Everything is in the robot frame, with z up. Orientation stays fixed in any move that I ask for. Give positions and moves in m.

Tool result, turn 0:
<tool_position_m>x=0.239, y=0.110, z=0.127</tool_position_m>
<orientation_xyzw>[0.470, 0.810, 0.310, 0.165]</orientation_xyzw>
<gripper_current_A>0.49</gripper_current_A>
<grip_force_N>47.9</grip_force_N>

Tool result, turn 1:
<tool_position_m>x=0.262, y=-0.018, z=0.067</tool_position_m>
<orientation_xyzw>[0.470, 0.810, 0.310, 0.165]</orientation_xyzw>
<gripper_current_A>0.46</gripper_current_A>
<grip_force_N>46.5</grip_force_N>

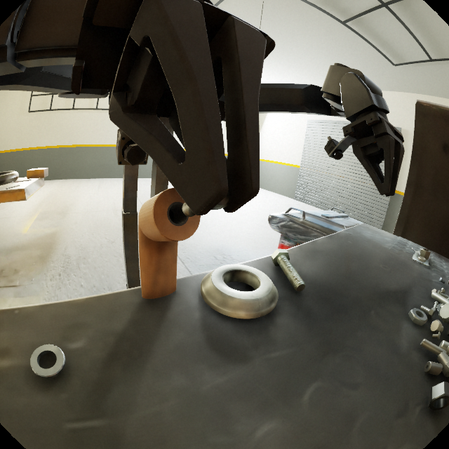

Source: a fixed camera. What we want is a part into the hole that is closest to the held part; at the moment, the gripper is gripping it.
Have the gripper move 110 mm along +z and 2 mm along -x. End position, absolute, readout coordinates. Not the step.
x=0.260, y=-0.018, z=0.177
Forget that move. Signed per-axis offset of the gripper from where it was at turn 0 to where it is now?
x=0.023, y=-0.128, z=-0.060
